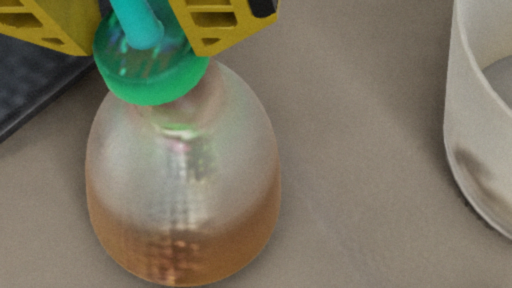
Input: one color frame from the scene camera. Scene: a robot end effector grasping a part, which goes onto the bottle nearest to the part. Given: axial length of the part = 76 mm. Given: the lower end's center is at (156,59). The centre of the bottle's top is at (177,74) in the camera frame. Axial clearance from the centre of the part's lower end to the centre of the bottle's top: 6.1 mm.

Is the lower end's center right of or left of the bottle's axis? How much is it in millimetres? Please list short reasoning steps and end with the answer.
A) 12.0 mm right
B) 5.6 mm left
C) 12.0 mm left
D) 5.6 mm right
Lower end at (156,59), bottle at (177,74)
Gap along the axis ≈ 6.1 mm
Pushed straight on, it lands at (157,71)
Its miss has a component of 19.3 px left
Scale that way ≈ 3.44 px/mm
Offset = 19.3 / 3.44 = 5.6 mm
Answer: B
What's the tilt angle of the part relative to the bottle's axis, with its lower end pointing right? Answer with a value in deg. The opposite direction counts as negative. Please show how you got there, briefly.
Lower end at (156,59)
20 mm back along its center line: (138,18)
If it were straight, that would be at (151,18)
The difference has a component of 13.6 px left
At about 3.72 px/mm, that's 13.6 / 3.72 = 3.7 mm
Its top leans asin(3.7 / 20) = 11° that way, so its lower end points right
Answer: 11
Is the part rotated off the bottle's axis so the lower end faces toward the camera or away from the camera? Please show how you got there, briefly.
Lower end at (156,59)
20 mm back along its center line: (138,18)
If it were straight, that would be at (151,18)
The difference has a component of 2.3 px away from the camera
At about 3.02 px/mm, that's 2.3 / 3.02 = 0.8 mm
Its top leans asin(0.8 / 20) = 2° that way, so its lower end points toward the camera
Answer: Toward
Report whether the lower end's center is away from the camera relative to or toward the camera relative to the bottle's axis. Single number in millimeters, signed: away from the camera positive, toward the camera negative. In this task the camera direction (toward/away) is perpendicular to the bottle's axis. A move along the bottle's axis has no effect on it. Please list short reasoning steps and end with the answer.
Lower end at (156,59), bottle at (177,74)
Gap along the axis ≈ 6.1 mm
Pushed straight on, it lands at (157,71)
Its miss has a component of 4.7 px away from the camera
Scale that way ≈ 2.89 px/mm
Offset = 4.7 / 2.89 = 1.6 mm
Answer: 1.6
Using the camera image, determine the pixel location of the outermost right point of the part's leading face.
(210,48)
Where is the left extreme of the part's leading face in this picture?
(102,70)
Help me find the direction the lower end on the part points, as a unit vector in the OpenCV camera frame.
[0.16, 0.49, 0.86]
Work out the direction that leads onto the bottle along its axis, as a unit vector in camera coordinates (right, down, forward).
[-0.02, 0.48, 0.87]
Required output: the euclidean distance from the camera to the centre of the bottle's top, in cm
31.0 cm
